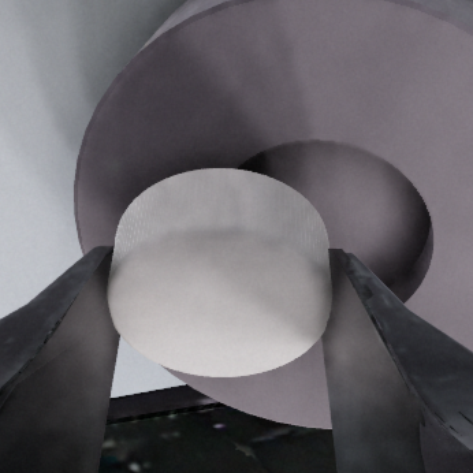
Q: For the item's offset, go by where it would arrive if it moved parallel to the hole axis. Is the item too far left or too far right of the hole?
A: left

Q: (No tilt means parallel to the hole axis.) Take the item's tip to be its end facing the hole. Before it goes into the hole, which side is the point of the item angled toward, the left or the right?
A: It's angled toward the left.

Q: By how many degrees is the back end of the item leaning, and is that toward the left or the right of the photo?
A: 10°, toward the right.

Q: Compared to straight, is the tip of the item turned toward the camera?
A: Yes

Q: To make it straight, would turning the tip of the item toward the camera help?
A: No
